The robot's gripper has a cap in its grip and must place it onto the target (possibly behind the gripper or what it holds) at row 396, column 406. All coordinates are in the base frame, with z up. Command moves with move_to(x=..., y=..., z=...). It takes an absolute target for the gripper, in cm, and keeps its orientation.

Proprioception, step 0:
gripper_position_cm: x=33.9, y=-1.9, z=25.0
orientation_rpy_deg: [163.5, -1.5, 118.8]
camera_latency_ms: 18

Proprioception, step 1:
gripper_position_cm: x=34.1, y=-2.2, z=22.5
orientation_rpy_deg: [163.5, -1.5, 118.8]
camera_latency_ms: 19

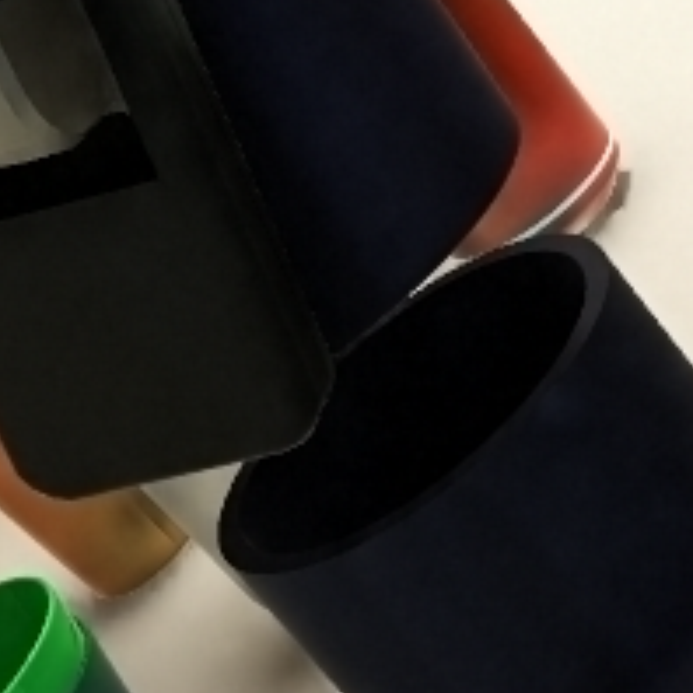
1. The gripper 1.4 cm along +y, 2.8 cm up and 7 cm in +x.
move_to(x=41.1, y=-0.8, z=25.3)

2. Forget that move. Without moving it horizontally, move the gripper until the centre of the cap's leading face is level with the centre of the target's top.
move_to(x=34.1, y=-2.2, z=21.2)

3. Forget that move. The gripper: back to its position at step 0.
move_to(x=33.9, y=-1.9, z=25.0)
